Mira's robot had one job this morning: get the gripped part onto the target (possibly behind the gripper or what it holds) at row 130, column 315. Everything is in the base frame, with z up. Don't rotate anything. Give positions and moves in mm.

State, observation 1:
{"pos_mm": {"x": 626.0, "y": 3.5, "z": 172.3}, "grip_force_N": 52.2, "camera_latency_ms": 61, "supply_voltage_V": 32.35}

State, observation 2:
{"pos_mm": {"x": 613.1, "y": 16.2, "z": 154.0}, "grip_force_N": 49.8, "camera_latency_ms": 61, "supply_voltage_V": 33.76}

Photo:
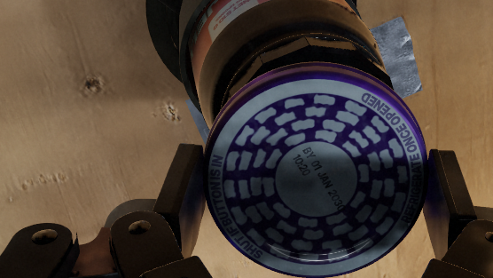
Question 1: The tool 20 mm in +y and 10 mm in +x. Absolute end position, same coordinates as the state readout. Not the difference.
{"x": 623.1, "y": 36.2, "z": 154.0}

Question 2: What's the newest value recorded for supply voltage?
33.76 V

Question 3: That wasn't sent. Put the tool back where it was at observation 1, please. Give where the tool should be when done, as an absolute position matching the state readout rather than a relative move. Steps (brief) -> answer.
Now at {"x": 613.1, "y": 16.2, "z": 154.0}
Move by {"x": 12.9, "y": -12.7, "z": 18.3}
x: 613.1 + 12.9 = 626.0
y: 16.2 - 12.7 = 3.5
z: 154.0 + 18.3 = 172.3
Answer: {"x": 626.0, "y": 3.5, "z": 172.3}
